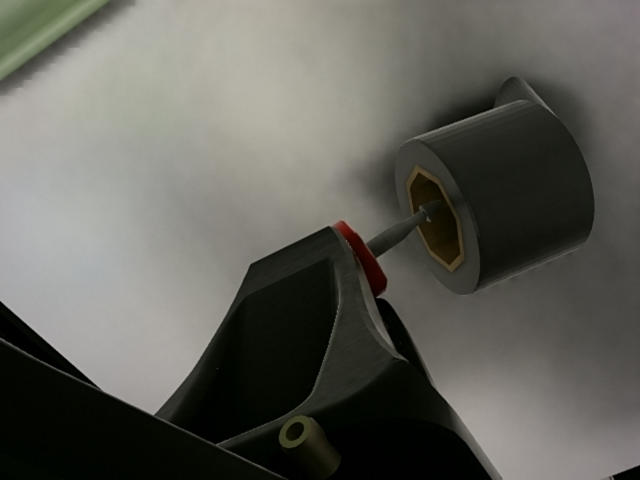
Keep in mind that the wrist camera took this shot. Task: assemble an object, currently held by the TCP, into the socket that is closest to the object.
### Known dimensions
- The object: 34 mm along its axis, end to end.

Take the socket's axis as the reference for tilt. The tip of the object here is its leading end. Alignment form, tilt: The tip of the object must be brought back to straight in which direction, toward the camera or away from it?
The tip must be brought back 10° away from the camera.
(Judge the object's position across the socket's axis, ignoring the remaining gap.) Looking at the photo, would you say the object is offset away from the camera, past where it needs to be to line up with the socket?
No
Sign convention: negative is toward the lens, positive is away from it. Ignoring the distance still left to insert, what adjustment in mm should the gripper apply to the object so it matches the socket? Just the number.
8.7
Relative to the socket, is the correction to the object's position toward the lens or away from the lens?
Away from the lens
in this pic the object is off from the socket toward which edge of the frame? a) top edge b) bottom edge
a
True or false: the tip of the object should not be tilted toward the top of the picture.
True
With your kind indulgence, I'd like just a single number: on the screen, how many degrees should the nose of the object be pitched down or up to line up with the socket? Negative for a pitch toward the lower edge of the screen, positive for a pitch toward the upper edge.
-13°
